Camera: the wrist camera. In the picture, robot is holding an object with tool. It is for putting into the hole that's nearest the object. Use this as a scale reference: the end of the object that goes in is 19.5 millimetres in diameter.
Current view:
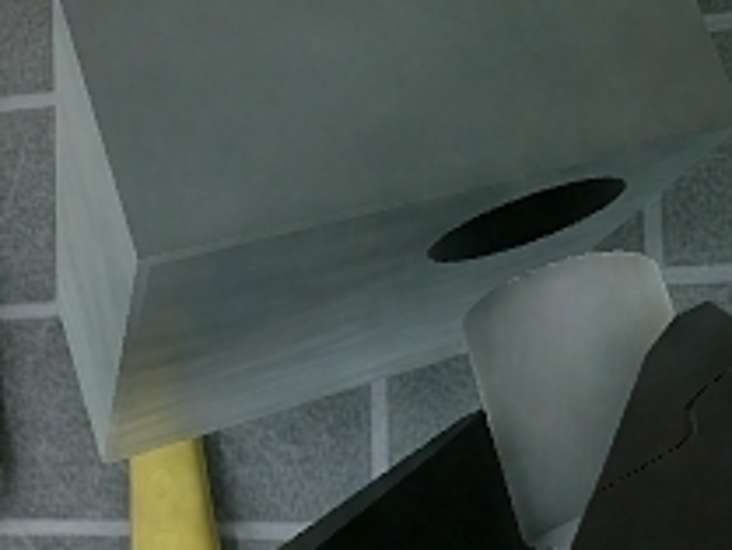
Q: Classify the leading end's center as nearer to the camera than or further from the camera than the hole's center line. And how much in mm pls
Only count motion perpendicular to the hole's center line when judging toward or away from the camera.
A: 4.5 mm nearer
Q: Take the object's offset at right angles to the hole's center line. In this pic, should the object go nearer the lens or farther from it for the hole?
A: Farther
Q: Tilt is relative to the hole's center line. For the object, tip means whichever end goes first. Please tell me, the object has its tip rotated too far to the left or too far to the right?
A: Too far to the right.
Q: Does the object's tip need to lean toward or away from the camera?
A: It needs to lean toward the camera.
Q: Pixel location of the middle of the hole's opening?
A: (528, 221)
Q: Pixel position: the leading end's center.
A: (560, 297)
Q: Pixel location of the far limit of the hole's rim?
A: (535, 240)
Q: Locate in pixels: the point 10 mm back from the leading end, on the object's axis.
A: (590, 396)
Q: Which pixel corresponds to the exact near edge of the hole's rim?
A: (519, 198)
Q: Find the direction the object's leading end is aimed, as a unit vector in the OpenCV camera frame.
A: [-0.31, -0.88, 0.37]
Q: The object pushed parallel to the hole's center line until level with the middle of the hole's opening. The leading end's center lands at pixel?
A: (527, 210)
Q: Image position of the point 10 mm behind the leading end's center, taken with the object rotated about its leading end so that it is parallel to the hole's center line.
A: (597, 397)
